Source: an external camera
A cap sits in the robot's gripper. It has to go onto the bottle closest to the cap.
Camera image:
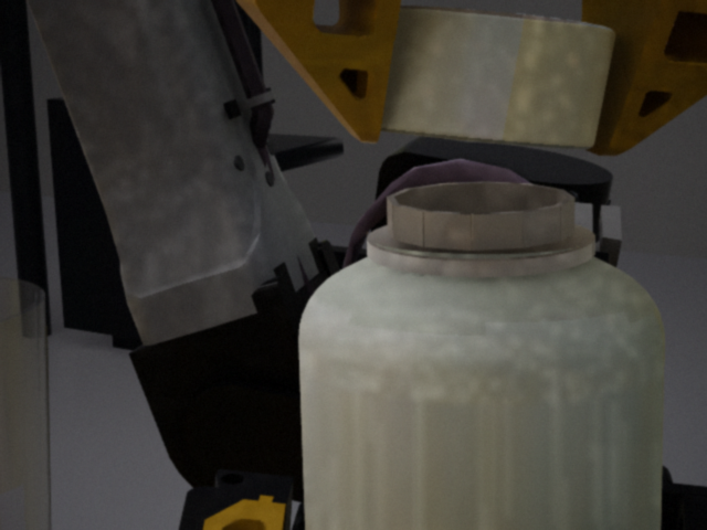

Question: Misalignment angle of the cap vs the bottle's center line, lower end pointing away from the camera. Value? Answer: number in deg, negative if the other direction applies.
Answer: -7

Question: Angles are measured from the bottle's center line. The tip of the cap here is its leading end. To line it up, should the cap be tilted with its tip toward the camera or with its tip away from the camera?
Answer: Tilt it 7° with its tip away from the camera.

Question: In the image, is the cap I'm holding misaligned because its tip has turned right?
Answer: No

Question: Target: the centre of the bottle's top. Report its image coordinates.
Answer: (478, 197)

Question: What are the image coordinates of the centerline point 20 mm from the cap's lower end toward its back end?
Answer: (490, 35)

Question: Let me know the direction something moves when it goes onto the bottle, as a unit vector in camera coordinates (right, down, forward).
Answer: [0.03, 0.97, 0.22]

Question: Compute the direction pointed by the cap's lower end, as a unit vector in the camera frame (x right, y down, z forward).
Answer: [-0.11, 0.99, 0.12]

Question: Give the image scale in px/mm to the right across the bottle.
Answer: 5.2

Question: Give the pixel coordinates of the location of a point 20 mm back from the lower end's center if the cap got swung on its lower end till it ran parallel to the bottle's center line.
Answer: (477, 35)

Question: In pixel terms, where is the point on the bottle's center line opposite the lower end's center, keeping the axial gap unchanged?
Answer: (478, 140)

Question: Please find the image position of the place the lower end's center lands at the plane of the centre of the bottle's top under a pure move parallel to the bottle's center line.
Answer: (478, 196)

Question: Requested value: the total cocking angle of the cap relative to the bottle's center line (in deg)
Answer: 10°
